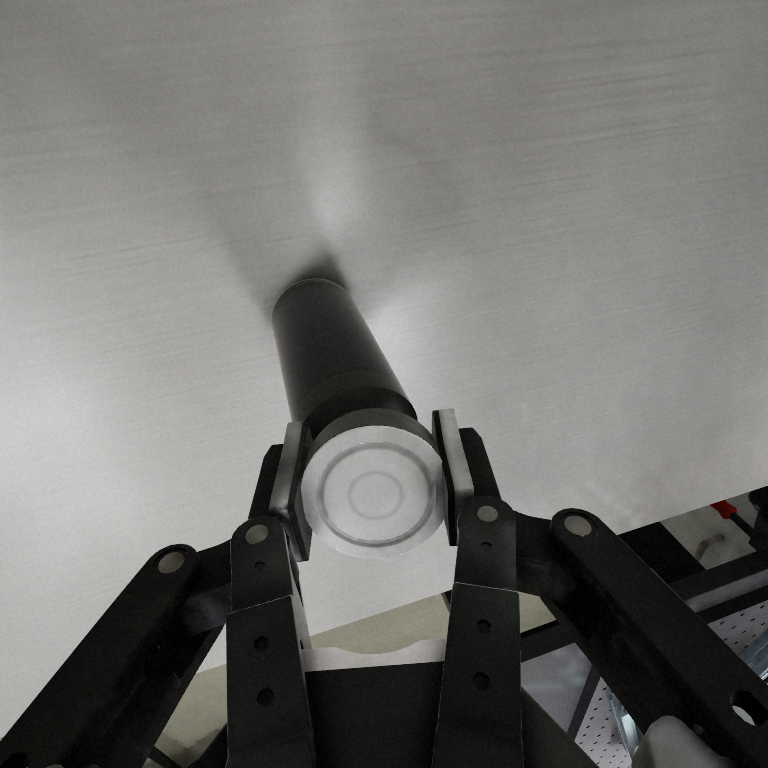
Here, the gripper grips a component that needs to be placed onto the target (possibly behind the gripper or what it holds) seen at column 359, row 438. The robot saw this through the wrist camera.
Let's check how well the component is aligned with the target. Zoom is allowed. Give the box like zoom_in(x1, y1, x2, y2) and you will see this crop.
zoom_in(200, 310, 490, 600)
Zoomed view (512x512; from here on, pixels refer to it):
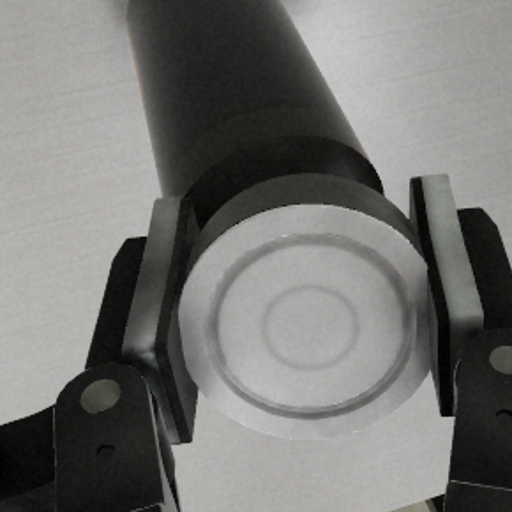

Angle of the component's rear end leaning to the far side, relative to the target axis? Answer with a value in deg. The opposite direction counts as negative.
-19.8

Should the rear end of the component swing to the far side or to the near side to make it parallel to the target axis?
far side

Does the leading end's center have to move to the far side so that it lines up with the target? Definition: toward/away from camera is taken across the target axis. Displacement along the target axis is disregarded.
yes

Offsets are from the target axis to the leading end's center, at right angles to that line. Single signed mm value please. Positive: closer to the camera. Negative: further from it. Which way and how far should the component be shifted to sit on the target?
-1.5

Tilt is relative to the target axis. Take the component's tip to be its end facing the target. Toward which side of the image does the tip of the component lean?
Right

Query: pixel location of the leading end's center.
[308, 287]

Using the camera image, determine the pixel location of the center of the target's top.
[281, 226]

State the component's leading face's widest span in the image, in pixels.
244 px

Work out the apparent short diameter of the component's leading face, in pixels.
216 px

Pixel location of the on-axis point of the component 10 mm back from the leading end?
[309, 318]

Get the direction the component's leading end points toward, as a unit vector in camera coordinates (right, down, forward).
[-0.03, -0.31, 0.95]

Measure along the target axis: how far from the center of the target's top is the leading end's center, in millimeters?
18.0 mm

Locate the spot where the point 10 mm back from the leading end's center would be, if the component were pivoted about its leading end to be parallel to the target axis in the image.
[325, 331]

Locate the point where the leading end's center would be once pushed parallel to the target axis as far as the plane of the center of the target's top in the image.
[282, 219]

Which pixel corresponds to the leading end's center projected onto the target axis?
[307, 294]
